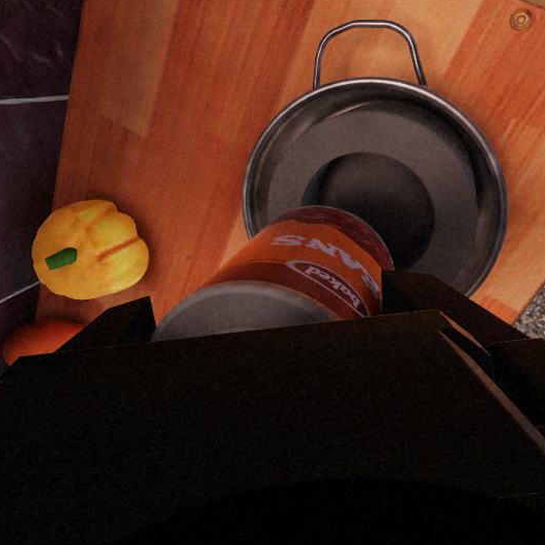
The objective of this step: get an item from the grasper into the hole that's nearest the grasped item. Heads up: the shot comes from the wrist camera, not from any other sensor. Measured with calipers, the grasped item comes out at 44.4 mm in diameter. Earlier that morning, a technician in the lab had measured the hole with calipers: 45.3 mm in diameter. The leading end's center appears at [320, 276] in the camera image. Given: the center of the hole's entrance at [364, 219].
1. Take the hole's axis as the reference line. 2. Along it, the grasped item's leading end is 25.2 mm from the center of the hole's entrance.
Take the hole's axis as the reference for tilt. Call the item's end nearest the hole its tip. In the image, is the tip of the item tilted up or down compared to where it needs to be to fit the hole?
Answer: down
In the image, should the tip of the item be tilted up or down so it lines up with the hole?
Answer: up
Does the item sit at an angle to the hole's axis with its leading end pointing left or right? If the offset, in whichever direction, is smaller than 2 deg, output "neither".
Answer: Left
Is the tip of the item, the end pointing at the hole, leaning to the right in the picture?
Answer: No
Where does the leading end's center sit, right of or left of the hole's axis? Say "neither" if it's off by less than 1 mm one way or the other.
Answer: Left
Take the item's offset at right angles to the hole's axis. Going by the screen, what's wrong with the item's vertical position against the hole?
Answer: It's low
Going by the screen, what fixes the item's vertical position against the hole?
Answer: Bring it higher
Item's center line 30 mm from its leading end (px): [297, 321]
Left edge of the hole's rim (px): [300, 212]
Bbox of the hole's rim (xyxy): [300, 152, 434, 280]
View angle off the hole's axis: 20.2 deg
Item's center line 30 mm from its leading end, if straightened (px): [286, 327]
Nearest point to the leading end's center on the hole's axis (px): [347, 244]
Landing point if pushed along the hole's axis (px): [339, 247]
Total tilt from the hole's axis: 6.1 deg
